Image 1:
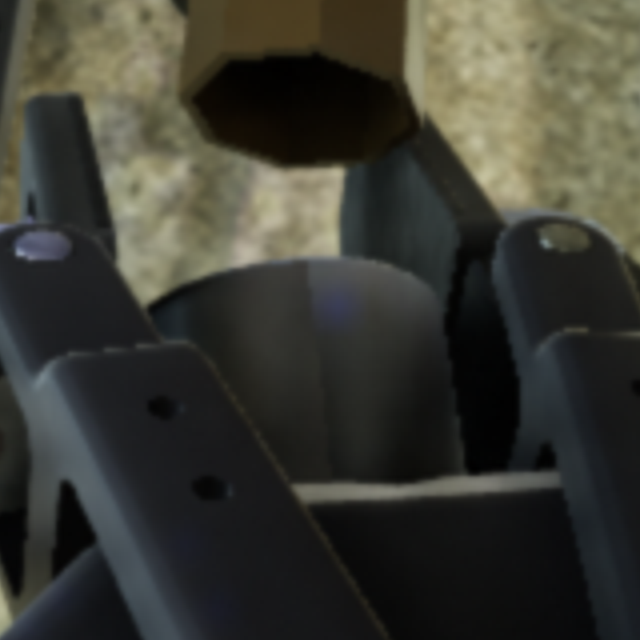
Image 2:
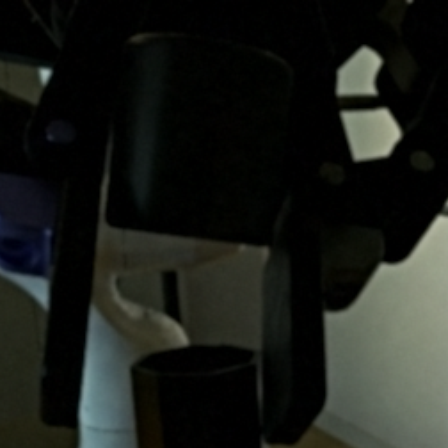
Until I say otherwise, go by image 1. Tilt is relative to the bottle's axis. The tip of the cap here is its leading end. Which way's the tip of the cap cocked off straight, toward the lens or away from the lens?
Away
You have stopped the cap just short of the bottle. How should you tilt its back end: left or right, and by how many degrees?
Left, 11.9°
